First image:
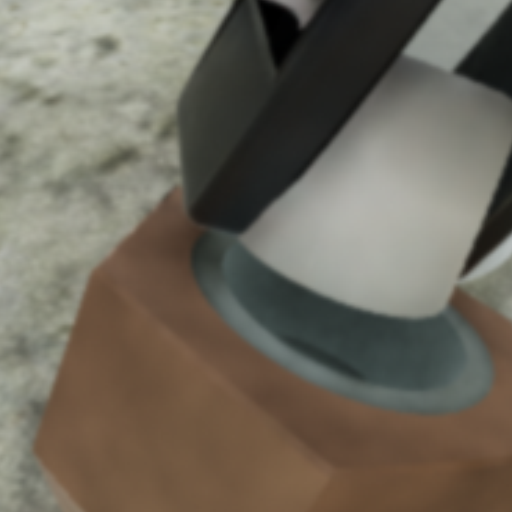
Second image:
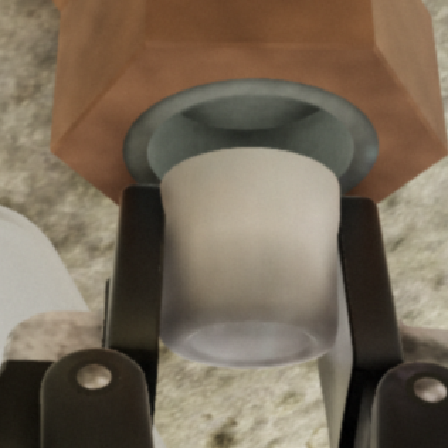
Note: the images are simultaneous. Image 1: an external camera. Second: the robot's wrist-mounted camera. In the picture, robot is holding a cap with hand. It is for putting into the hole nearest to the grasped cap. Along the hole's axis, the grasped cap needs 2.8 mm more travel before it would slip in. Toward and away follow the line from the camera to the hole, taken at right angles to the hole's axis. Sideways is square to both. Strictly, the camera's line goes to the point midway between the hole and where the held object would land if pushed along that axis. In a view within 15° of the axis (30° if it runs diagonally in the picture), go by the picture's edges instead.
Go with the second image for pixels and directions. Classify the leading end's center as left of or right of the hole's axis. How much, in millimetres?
Left, 0.3 mm
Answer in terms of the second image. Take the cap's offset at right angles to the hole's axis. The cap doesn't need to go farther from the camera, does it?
No, it doesn't.
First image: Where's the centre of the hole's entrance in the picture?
(348, 304)
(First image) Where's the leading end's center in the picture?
(340, 261)
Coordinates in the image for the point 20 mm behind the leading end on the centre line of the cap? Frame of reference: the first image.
(405, 98)
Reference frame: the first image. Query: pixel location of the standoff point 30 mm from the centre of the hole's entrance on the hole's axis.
(464, 51)
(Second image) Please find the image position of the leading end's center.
(249, 189)
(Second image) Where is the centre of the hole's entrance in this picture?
(250, 155)
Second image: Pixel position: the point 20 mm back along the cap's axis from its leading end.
(250, 317)
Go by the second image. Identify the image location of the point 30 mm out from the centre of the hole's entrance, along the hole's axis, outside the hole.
(255, 346)
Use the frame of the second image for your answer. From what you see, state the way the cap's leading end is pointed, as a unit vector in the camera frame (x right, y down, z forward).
[0.00, -0.91, 0.41]
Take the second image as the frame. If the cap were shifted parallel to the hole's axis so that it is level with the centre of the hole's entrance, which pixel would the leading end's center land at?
(248, 173)
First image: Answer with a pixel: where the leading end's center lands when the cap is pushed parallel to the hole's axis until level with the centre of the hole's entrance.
(330, 281)
